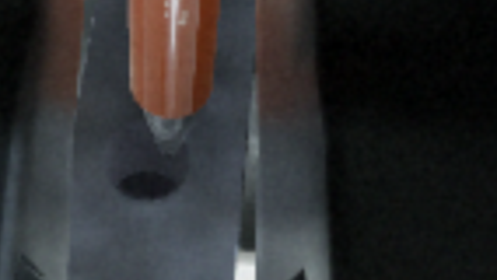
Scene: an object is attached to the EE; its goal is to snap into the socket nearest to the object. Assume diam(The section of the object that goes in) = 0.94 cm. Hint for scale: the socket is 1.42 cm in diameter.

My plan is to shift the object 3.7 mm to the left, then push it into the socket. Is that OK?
Not yet. Swing the object's rear end 4° toward the viewer, pivoting on its leading end. Then make that move, and guide it straight in.
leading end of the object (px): (168, 156)
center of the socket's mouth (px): (145, 159)
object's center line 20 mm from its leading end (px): (170, 92)
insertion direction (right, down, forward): [0.09, 0.56, 0.82]
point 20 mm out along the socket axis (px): (144, 102)
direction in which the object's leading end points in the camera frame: [0.08, 0.61, 0.79]
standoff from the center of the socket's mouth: 1.1 mm
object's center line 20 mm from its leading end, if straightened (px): (169, 99)
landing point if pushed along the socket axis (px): (168, 159)
